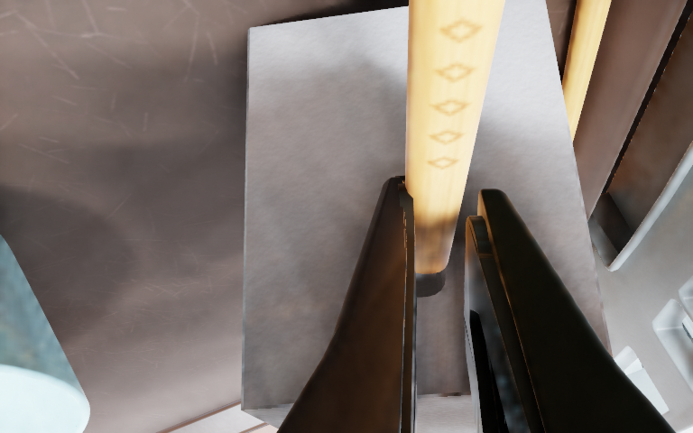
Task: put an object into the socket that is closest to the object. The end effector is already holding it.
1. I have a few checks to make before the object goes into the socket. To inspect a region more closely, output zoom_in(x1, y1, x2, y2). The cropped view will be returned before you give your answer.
zoom_in(350, 160, 500, 310)
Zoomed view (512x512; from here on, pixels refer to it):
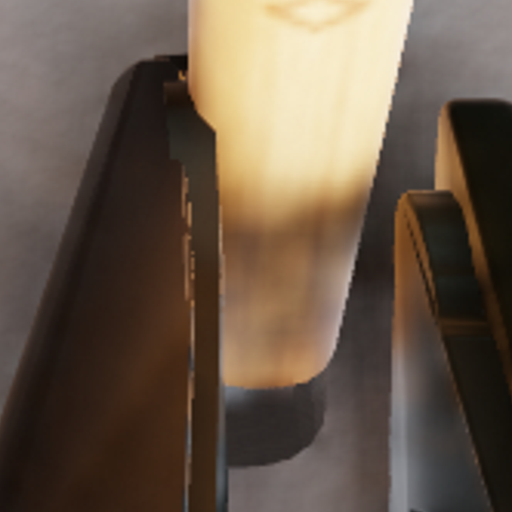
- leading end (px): (259, 326)
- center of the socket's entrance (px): (241, 386)
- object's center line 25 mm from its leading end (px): (286, 103)
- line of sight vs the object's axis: 20°
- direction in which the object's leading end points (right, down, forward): [0.06, 0.39, 0.92]
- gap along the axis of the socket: 2.7 mm
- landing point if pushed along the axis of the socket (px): (262, 345)
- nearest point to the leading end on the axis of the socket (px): (237, 367)

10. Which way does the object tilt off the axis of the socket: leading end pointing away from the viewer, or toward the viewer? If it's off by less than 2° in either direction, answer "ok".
ok

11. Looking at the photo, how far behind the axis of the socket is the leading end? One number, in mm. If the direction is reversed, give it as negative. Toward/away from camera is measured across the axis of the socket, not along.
1.9

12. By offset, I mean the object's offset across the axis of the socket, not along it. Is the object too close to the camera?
No.

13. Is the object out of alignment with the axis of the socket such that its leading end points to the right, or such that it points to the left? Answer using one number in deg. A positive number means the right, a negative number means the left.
-5
